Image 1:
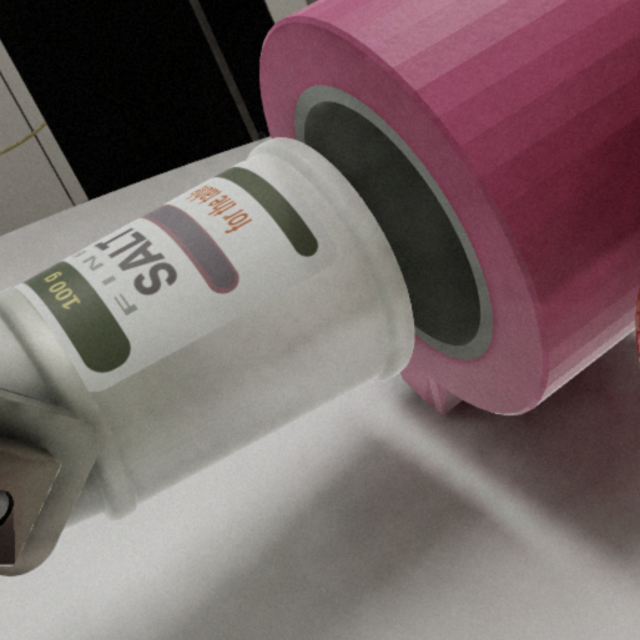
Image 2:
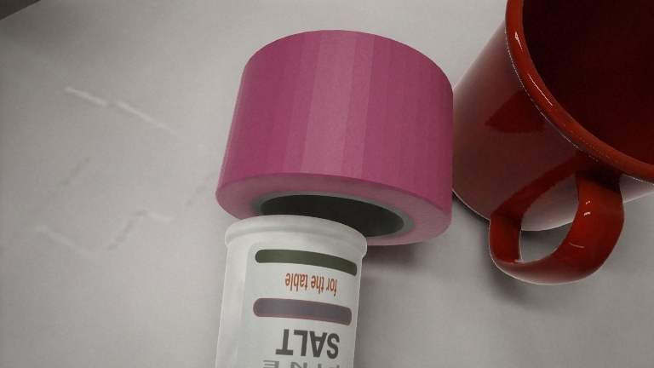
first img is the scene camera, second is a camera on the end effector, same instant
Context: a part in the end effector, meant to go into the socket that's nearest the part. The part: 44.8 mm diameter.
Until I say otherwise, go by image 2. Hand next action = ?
Swing the part's rear end 3 deg to the left and 5 deg away from the viewer, pivoting on its leading end. Move the part 10.1 mm to the right and 4.0 mm toward the viewer. Then push it straight in.

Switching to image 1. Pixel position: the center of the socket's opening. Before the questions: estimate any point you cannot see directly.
(386, 226)

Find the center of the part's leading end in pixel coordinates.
(335, 255)

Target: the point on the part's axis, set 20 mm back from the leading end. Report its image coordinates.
(235, 312)

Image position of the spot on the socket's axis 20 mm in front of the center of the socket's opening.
(285, 292)

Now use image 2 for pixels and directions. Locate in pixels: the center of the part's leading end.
(297, 237)

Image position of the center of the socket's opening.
(331, 219)

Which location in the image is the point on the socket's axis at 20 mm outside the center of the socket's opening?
(323, 282)

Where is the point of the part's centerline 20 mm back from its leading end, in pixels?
(290, 301)

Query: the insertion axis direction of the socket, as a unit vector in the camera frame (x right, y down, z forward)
[0.12, -0.93, 0.34]

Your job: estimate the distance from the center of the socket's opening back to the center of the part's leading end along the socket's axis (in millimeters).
6.5

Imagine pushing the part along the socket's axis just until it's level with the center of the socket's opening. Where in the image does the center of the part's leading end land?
(300, 218)

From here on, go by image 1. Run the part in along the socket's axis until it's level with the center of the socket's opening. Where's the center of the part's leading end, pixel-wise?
(365, 235)
